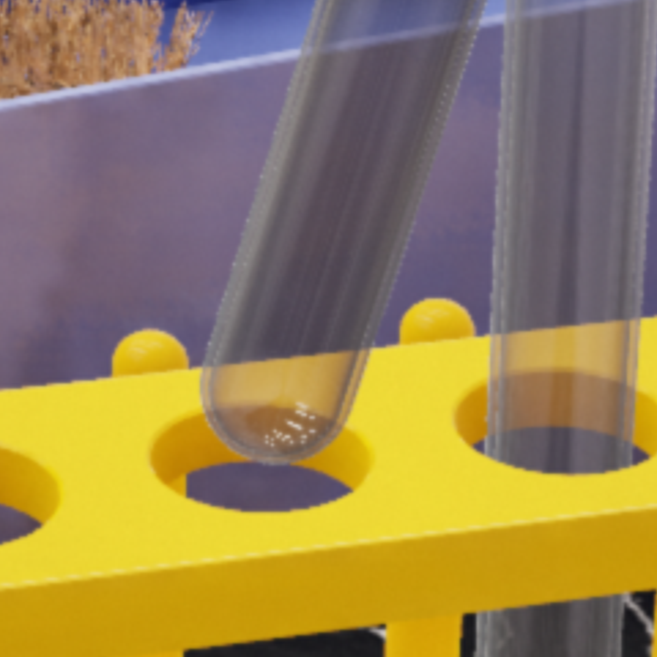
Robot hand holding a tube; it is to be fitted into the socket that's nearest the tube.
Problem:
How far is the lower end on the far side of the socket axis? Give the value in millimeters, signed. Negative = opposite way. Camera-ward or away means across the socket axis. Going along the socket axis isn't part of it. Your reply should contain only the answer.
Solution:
-9.0
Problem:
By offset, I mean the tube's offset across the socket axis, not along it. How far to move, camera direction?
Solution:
9.0 mm away from the camera.
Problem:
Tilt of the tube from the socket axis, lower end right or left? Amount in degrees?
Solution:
Left, 13.4°
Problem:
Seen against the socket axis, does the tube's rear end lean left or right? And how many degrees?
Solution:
Right, 13.4°
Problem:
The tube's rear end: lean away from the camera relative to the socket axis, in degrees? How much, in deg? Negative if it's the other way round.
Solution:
-5.6
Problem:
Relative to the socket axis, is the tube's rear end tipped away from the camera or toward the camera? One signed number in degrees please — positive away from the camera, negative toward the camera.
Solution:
-5.6
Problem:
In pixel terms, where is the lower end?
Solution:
x=257, y=448
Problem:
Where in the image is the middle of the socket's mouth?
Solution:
x=261, y=455
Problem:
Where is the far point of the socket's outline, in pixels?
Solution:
x=262, y=402
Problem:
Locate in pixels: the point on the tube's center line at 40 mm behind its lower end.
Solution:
x=366, y=110
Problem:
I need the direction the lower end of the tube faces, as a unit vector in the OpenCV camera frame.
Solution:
[-0.28, 0.82, 0.51]
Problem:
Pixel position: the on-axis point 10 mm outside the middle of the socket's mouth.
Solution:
x=263, y=367
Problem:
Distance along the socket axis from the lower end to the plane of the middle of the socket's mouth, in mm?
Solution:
5.9 mm
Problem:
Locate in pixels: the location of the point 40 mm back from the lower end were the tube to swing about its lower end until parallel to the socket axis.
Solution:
x=268, y=78
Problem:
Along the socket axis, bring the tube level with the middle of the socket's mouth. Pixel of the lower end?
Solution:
x=256, y=500
